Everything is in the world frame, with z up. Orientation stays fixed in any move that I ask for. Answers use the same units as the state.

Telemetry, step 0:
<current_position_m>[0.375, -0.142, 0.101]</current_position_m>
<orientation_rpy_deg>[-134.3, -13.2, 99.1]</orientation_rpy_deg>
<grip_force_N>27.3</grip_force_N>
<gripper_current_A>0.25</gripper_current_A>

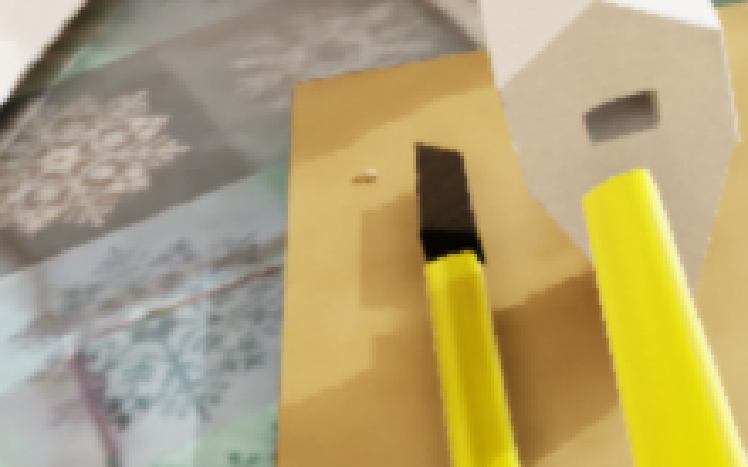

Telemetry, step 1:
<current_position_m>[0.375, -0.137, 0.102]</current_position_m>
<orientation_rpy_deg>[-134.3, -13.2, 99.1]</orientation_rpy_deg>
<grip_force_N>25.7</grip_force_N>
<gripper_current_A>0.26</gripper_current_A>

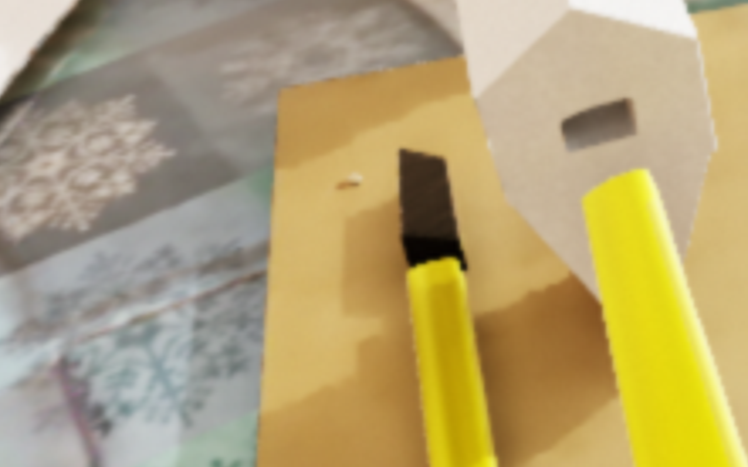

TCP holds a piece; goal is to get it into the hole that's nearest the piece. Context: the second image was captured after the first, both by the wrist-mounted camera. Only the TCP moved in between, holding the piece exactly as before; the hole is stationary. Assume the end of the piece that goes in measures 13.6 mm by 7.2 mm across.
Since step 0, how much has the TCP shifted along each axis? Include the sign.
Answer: [0.000, 0.005, 0.001]
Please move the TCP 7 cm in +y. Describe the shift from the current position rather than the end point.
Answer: [0.000, 0.070, 0.000]
